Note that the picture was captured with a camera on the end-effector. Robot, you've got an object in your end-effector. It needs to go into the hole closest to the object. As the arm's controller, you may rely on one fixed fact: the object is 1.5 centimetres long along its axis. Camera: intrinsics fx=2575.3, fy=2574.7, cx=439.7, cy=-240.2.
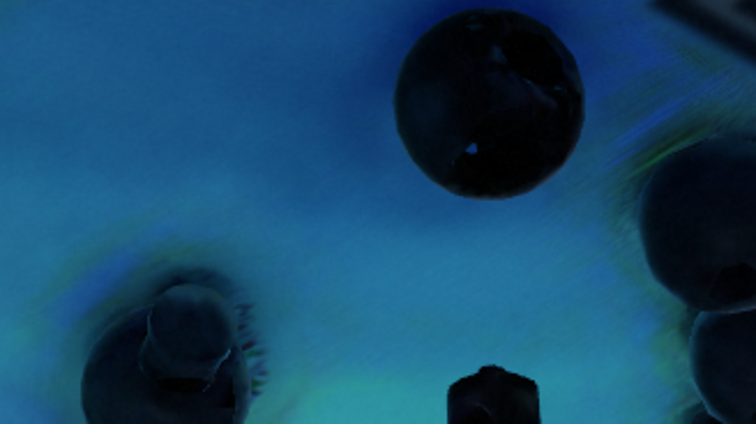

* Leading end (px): [491, 371]
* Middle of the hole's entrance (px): [500, 164]
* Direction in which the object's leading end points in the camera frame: [-0.04, -0.76, 0.64]
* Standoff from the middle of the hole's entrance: 18.3 mm
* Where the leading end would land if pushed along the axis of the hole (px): [461, 199]
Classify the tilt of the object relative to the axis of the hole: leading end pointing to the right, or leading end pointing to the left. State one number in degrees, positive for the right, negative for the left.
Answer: 6
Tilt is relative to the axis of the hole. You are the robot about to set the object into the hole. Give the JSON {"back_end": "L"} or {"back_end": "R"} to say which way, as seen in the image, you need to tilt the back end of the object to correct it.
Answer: {"back_end": "R"}
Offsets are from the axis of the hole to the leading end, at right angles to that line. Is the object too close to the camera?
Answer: No.
